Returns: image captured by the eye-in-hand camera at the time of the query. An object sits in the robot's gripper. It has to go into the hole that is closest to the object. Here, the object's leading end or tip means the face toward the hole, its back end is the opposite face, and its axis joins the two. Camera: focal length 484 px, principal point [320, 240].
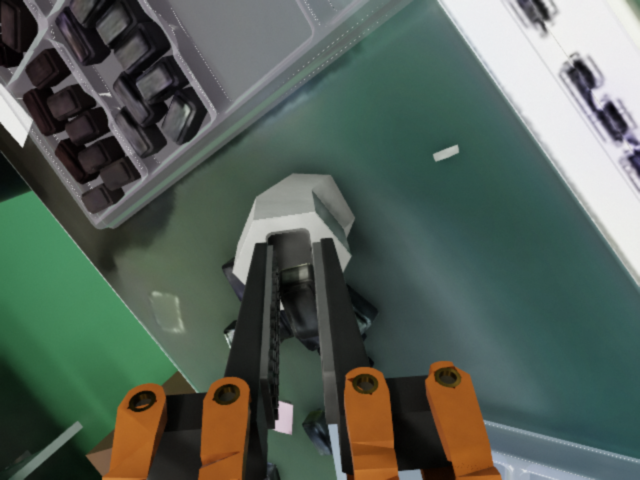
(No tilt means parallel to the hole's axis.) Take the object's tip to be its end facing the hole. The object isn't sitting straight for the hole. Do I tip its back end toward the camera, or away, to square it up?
Toward

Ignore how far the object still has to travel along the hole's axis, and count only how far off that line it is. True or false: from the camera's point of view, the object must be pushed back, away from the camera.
False

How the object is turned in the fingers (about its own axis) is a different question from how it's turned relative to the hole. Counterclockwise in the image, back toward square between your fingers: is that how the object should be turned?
No

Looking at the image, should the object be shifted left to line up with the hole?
Yes

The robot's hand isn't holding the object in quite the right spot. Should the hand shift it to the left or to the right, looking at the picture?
It should shift it to the left.

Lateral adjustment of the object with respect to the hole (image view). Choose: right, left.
Left

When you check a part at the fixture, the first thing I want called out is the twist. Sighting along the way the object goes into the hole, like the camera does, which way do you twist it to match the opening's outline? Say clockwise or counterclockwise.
clockwise
